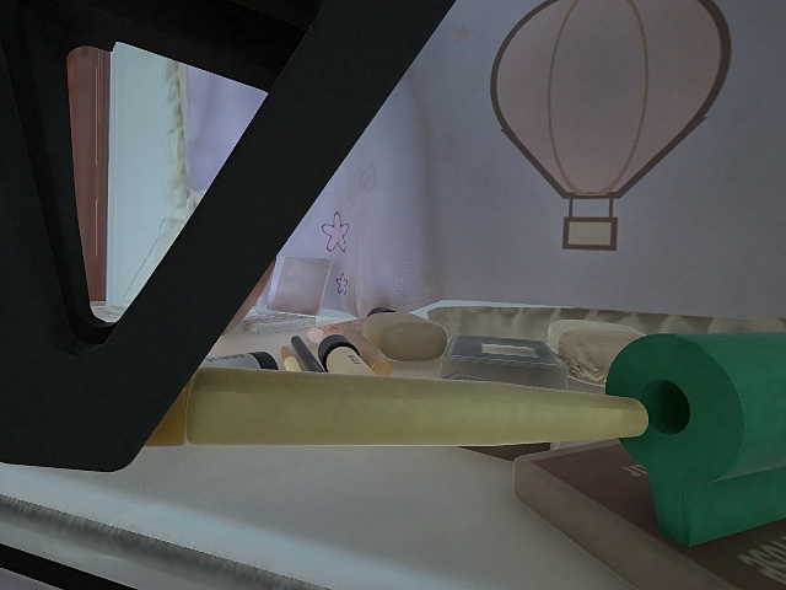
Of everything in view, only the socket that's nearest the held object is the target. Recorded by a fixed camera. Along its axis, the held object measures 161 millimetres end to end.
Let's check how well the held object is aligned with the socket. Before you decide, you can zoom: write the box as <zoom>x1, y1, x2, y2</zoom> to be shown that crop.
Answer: <zoom>450, 290, 700, 540</zoom>
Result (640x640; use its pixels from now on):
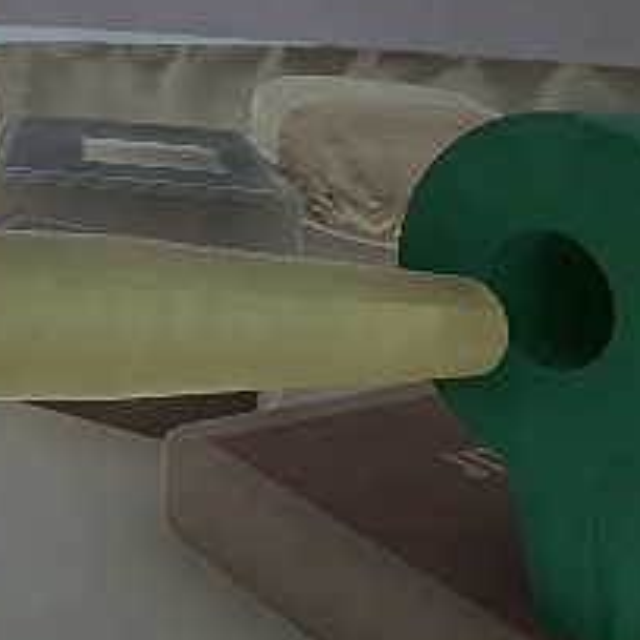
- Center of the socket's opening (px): [548, 298]
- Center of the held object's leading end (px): [478, 325]
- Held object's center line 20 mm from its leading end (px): [259, 321]
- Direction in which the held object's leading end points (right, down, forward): [0.95, 0.10, 0.31]
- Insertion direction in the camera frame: [0.92, 0.02, 0.39]
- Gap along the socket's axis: 6 mm
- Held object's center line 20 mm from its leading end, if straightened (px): [275, 350]
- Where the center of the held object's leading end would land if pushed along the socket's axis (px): [532, 319]
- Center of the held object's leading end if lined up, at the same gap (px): [493, 305]
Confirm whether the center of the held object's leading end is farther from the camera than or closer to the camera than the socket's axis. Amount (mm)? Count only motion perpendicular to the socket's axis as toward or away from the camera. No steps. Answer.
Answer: 2 mm farther
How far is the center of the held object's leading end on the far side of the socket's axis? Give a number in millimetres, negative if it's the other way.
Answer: 2
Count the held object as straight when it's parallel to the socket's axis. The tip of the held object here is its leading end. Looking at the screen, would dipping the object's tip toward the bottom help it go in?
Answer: No
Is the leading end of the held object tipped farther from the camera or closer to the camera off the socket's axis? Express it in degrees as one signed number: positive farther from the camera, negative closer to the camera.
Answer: -3
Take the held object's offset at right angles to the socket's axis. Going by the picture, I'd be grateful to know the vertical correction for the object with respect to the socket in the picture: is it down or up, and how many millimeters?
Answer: Up, 1 mm
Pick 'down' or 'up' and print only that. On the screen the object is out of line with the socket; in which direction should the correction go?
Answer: up
